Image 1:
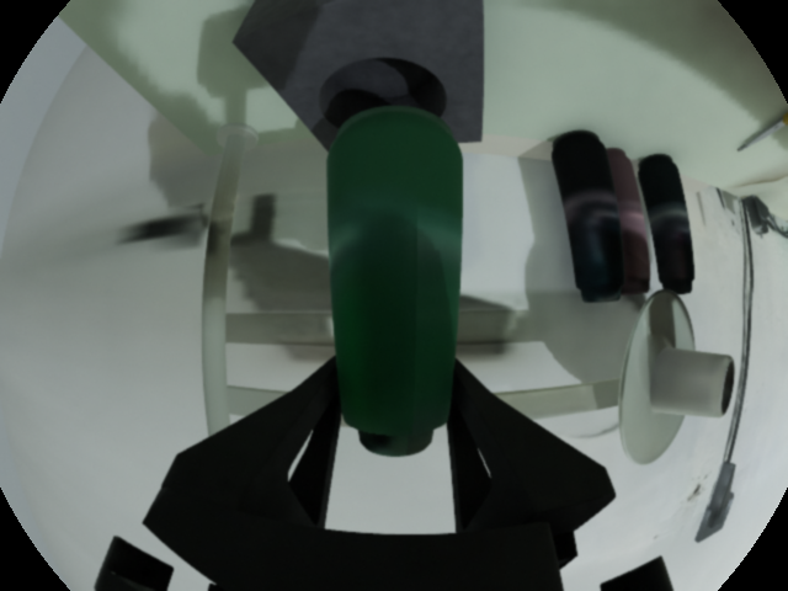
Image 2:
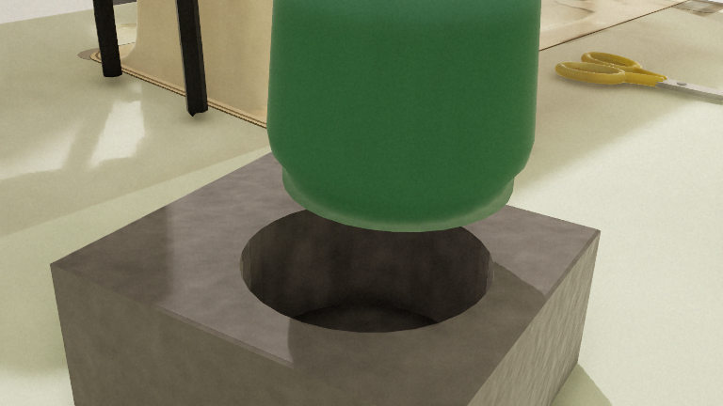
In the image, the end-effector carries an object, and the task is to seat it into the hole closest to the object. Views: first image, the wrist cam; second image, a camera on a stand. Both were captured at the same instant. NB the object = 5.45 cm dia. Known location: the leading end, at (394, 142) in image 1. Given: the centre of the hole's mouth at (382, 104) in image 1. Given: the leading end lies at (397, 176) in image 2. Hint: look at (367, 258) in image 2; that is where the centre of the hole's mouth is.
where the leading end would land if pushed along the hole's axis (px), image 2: (393, 256)
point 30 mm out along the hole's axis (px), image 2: (370, 132)
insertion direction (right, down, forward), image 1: [-0.01, -0.99, 0.10]
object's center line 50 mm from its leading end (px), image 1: (395, 256)
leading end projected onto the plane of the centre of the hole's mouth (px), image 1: (394, 108)
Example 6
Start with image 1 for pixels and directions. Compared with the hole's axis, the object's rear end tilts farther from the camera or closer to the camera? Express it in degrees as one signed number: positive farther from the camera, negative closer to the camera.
1
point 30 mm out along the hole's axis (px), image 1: (382, 158)
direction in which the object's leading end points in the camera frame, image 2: [-0.03, 0.89, 0.45]
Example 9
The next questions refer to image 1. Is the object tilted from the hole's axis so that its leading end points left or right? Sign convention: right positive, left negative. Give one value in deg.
0
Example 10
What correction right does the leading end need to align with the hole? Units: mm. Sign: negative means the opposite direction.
-5.2
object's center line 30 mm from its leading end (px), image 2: (404, 38)
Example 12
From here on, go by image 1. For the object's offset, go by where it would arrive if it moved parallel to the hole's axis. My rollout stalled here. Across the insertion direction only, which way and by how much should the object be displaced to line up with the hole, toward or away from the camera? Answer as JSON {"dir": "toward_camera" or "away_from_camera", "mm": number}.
{"dir": "toward_camera", "mm": 3.2}
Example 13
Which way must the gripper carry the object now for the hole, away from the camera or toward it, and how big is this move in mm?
Toward the camera, 3.2 mm.
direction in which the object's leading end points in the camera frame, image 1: [0.00, -1.00, 0.09]
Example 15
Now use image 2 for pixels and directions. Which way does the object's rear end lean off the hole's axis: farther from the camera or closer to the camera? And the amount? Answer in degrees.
closer, 1 degree
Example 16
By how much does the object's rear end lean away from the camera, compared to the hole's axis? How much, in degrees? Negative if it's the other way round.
-1
